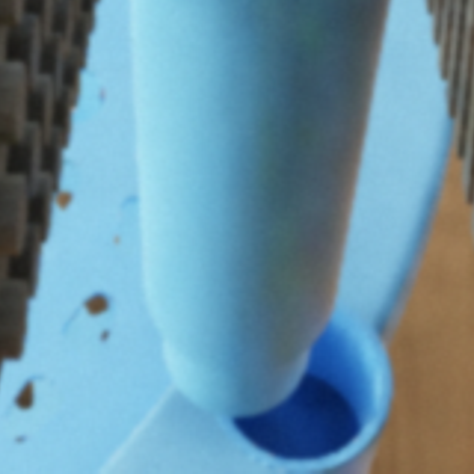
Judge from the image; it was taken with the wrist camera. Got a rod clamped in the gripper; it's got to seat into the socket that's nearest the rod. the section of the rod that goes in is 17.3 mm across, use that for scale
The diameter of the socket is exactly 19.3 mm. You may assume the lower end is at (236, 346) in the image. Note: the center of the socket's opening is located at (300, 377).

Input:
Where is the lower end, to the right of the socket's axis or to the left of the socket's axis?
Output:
Left

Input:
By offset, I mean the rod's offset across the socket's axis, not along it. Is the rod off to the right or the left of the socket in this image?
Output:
The left

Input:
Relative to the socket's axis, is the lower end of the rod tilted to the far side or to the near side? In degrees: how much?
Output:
Near side, 3 degrees

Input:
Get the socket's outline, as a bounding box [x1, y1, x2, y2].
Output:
[221, 300, 379, 460]

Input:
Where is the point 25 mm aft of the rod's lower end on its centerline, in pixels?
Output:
(242, 252)

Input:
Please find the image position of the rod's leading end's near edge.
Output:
(229, 418)

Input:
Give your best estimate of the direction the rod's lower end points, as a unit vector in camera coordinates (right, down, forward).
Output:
[-0.03, 0.65, 0.76]

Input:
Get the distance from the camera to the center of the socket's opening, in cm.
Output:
20.4 cm

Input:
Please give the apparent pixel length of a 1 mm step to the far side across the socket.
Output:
8.1

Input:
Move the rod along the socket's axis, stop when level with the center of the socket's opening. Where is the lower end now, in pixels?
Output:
(235, 372)

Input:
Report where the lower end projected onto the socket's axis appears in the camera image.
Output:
(303, 351)

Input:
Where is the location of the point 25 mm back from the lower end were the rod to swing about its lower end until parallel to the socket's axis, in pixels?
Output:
(239, 264)
